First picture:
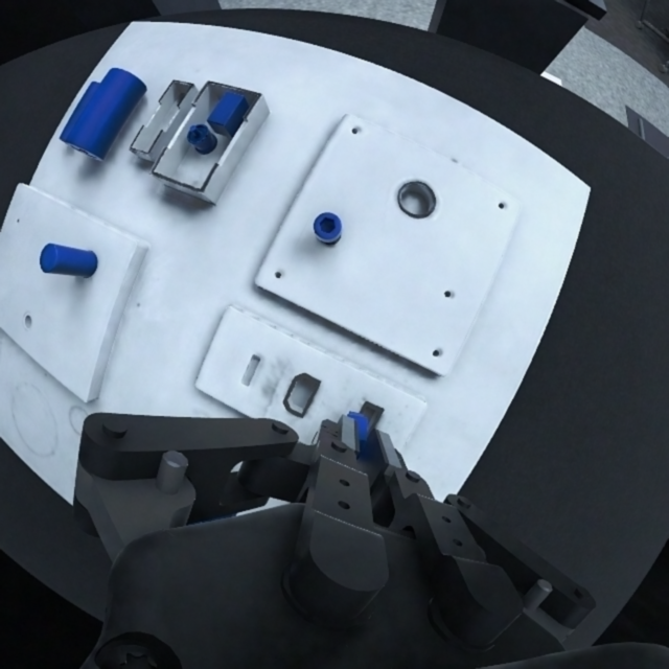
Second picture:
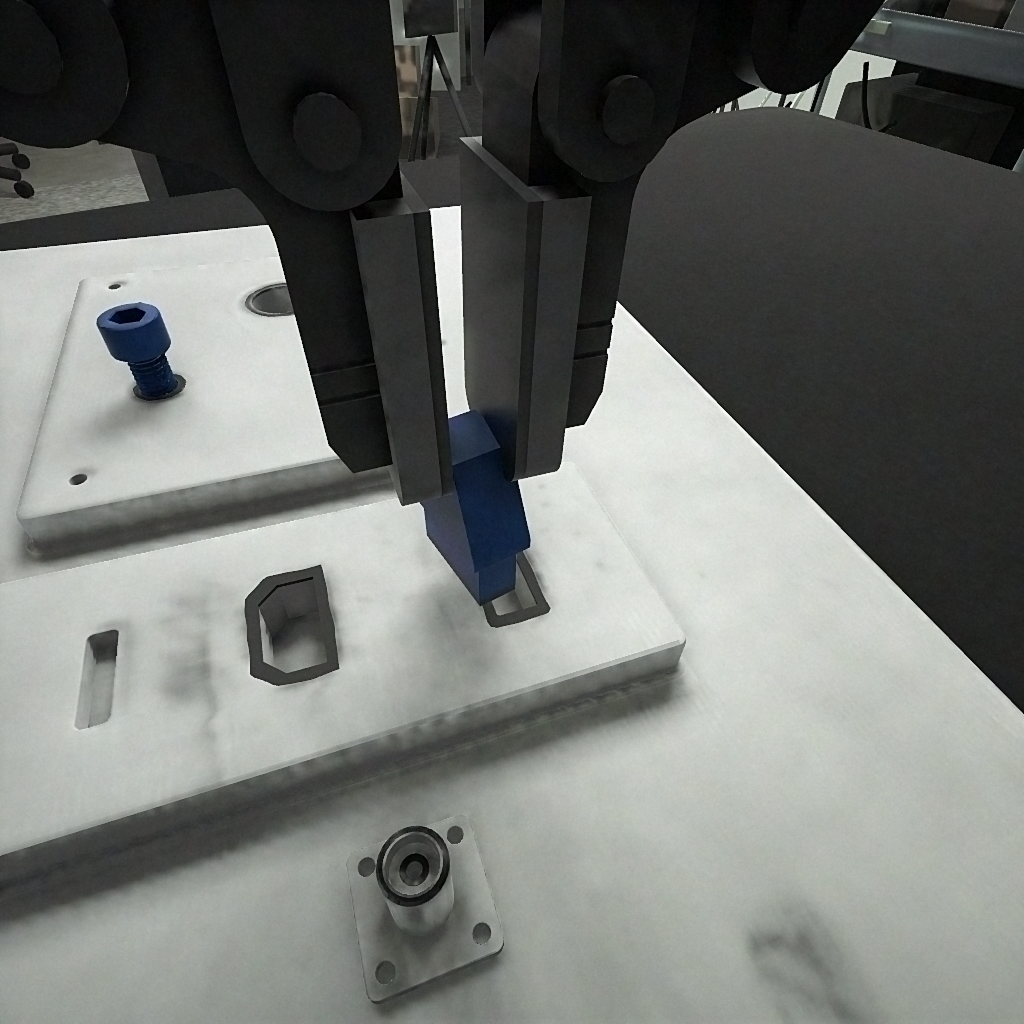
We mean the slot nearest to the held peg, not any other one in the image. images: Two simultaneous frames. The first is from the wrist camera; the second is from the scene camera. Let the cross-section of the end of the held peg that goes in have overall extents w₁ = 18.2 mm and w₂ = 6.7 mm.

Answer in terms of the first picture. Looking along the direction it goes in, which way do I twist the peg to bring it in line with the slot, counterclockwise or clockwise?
Twist it 13° clockwise.

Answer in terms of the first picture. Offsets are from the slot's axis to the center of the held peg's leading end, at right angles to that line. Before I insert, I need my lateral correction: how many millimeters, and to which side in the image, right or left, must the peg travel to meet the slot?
7 mm, right

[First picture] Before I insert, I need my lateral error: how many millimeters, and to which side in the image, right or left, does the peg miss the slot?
7 mm, left

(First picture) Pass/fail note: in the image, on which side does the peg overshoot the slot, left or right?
Left

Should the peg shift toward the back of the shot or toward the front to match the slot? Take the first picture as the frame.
Toward the back

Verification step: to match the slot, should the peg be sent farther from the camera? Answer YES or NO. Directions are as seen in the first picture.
YES
